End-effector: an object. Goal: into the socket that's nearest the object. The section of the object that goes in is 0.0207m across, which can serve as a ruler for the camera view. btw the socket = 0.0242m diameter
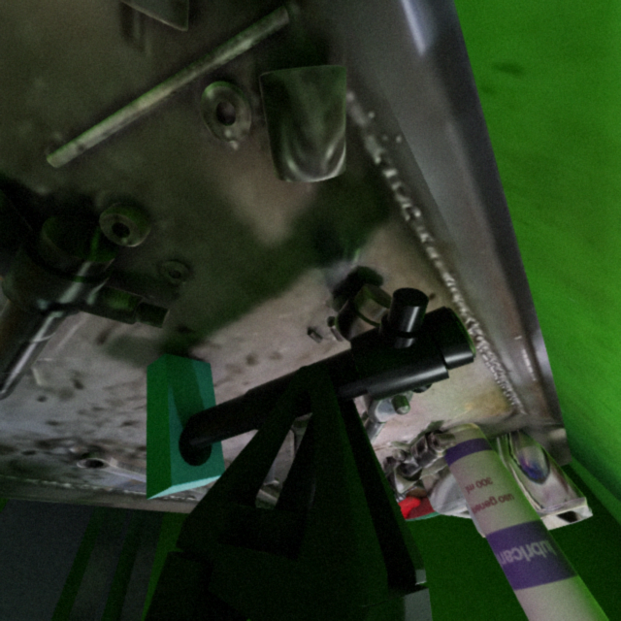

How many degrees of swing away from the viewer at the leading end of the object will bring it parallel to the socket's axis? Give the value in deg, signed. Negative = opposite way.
-1
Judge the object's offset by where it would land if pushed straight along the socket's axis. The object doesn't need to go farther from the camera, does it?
No, it doesn't.
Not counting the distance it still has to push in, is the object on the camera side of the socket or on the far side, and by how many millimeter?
On the far side, 4 mm.
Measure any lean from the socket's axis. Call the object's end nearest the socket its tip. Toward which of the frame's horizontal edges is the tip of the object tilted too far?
Toward the top edge
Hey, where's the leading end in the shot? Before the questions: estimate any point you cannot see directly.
x=198, y=430
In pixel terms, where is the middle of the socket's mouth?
x=196, y=444
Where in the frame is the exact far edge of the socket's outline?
x=210, y=436
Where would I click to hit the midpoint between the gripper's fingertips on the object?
x=325, y=376
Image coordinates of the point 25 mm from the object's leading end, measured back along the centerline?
x=228, y=419
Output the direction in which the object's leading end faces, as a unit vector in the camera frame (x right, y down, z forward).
[-0.86, 0.41, 0.31]
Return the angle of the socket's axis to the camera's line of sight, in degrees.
42
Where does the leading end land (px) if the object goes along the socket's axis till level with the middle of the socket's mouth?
x=196, y=431
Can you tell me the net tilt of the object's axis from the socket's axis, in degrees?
7
